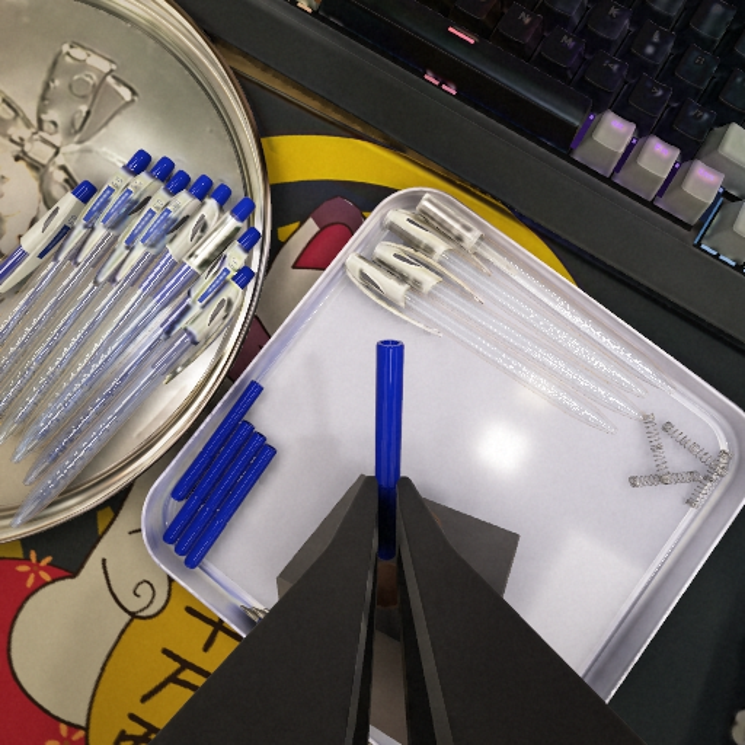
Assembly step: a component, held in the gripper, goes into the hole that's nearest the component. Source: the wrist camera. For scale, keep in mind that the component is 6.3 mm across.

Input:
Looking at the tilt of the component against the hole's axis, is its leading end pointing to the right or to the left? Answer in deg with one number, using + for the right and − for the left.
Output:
+2
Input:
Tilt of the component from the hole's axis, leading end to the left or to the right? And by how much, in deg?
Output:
2° right
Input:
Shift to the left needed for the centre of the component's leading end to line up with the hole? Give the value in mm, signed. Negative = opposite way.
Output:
0
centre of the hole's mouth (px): (385, 584)
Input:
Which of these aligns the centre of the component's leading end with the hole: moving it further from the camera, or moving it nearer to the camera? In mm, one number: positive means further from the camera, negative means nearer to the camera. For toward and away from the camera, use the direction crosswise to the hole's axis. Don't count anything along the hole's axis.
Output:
-3
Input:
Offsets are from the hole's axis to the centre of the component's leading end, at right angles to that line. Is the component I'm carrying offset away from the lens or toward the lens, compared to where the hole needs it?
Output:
It's offset away from the lens.
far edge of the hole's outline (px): (386, 564)
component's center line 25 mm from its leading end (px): (387, 468)
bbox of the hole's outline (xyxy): [361, 564, 408, 606]
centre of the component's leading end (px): (386, 554)
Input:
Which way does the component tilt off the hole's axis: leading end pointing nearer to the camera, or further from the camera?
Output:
nearer
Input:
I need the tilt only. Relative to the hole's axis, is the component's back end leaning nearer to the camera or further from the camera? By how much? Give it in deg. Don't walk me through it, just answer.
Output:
10° further
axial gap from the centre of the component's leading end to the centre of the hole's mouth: 8 mm
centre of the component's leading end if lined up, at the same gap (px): (386, 563)
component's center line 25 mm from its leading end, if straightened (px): (391, 480)
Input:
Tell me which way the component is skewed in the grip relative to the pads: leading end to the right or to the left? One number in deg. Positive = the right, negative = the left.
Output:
0
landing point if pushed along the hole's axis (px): (384, 575)
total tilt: 10°
